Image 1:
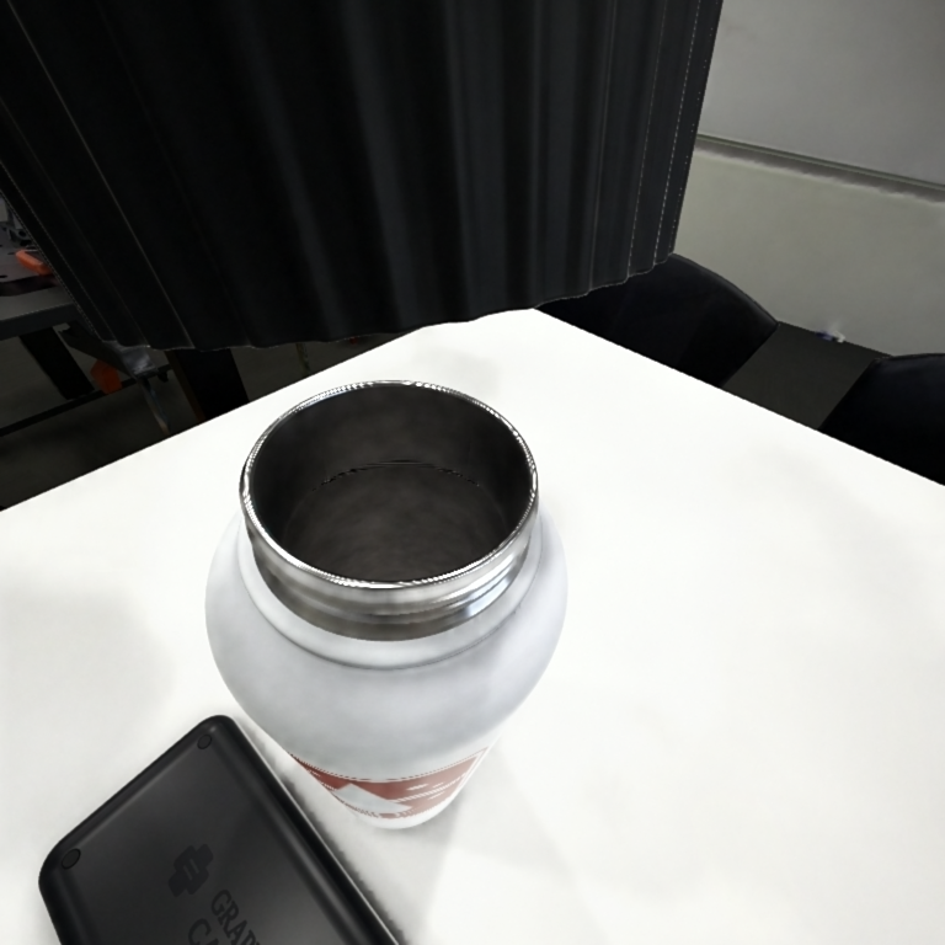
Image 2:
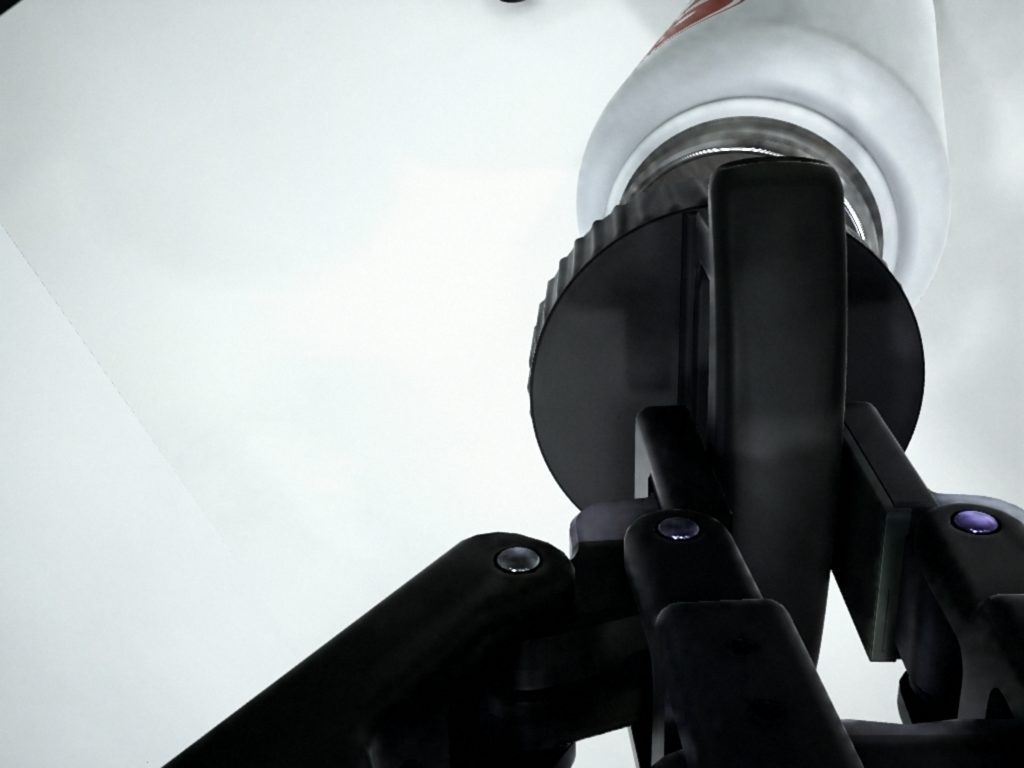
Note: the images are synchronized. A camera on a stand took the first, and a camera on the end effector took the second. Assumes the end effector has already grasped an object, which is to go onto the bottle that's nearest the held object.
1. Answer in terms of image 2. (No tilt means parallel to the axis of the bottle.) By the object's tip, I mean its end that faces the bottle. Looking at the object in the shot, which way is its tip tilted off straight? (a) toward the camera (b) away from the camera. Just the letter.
b
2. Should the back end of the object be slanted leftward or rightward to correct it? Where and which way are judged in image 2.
It should be slanted leftward.
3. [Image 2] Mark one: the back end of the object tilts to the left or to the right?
right
